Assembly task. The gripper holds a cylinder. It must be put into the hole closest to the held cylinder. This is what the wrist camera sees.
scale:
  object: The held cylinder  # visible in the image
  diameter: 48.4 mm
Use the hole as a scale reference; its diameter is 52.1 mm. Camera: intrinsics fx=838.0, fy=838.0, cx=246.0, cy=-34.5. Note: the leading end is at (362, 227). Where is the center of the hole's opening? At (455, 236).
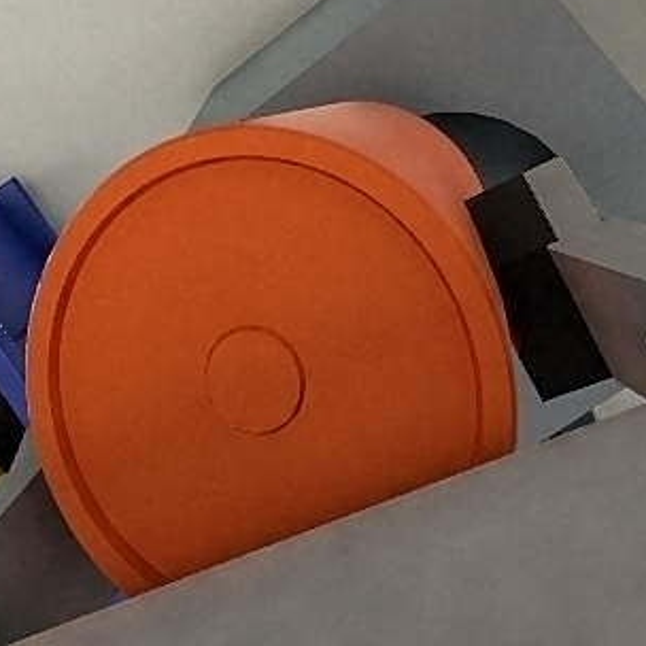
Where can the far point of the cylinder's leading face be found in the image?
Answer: (375, 359)
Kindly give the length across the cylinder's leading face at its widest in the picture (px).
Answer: 263 px
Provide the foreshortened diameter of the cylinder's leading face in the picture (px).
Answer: 244 px
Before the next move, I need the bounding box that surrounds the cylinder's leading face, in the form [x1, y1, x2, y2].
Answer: [241, 101, 491, 359]
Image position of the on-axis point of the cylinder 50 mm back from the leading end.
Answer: (317, 289)
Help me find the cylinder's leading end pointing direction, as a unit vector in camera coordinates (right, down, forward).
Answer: [0.25, 0.13, 0.96]
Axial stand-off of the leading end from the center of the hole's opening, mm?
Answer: 9.7 mm
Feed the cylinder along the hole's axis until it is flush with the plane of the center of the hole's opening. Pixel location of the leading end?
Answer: (362, 206)
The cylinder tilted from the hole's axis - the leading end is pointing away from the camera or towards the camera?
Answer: away
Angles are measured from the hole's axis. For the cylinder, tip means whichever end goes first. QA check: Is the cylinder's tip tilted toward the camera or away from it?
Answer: The tip is tilted 16.3° away from the camera.
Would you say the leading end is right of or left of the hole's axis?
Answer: left
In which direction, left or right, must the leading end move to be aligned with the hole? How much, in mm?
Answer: right, 17.9 mm
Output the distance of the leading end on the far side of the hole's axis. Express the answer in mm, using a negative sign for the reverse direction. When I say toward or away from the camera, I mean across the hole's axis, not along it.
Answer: -8.1
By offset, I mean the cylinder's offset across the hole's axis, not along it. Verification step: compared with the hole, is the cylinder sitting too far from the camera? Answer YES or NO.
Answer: NO
